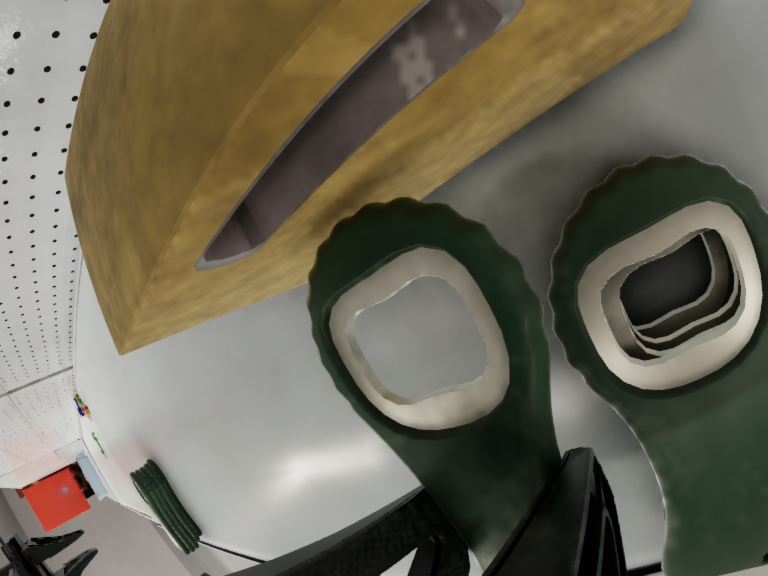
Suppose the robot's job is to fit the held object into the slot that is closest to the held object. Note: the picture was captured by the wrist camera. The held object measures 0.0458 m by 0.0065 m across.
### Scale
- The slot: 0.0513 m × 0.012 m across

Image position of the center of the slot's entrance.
(321, 150)
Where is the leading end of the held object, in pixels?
(341, 220)
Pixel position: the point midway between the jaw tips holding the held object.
(505, 494)
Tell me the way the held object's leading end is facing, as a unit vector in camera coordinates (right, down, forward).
[-0.51, -0.86, 0.07]
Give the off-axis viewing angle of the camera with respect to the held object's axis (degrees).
73
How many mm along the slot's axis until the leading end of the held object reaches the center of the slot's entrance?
2.8 mm
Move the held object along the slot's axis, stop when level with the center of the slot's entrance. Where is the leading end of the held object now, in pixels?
(333, 207)
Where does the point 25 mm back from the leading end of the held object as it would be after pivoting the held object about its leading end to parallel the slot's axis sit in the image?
(416, 348)
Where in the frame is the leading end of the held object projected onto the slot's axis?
(332, 168)
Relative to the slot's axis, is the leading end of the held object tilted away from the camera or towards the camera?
away
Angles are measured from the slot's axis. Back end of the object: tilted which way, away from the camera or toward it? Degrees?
Toward the camera, 2°
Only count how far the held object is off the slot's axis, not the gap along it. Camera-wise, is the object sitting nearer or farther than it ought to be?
farther
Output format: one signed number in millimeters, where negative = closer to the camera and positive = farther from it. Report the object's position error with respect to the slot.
21.9
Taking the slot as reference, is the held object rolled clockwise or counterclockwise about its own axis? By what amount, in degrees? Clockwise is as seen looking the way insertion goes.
5° counterclockwise
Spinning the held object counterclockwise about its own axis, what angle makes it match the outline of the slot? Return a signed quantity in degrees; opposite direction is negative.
-5
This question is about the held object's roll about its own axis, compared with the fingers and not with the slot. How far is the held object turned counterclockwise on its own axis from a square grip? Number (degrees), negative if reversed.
5
